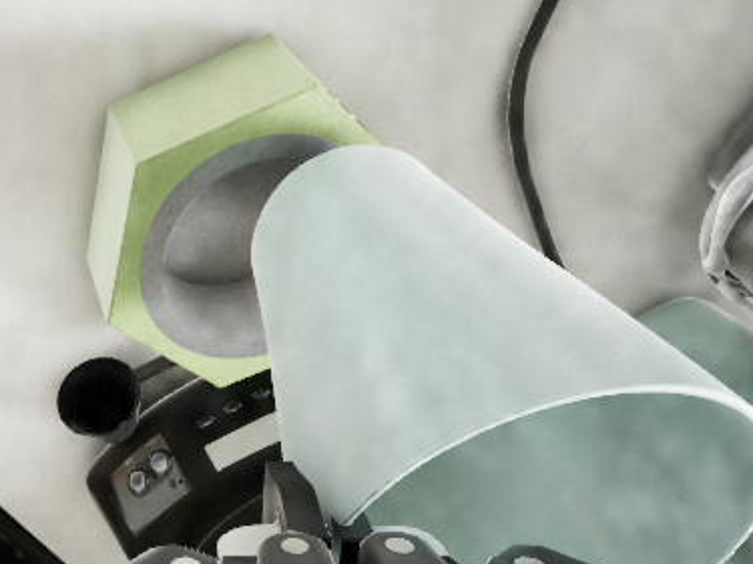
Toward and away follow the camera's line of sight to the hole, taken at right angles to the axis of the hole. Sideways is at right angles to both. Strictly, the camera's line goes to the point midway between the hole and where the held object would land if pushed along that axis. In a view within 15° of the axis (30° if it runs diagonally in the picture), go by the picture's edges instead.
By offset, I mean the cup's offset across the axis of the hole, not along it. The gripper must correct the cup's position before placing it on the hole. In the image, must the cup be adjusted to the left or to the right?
To the left
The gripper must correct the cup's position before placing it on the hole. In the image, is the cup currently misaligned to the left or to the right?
To the right
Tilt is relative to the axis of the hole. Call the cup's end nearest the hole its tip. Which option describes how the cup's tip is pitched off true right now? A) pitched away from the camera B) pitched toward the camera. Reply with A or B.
A
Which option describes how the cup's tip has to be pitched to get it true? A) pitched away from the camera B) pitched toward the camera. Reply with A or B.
B
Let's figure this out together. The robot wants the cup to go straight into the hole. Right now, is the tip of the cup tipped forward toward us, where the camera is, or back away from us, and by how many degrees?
Back away from us, 4 degrees.
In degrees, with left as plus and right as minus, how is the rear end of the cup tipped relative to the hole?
+4°
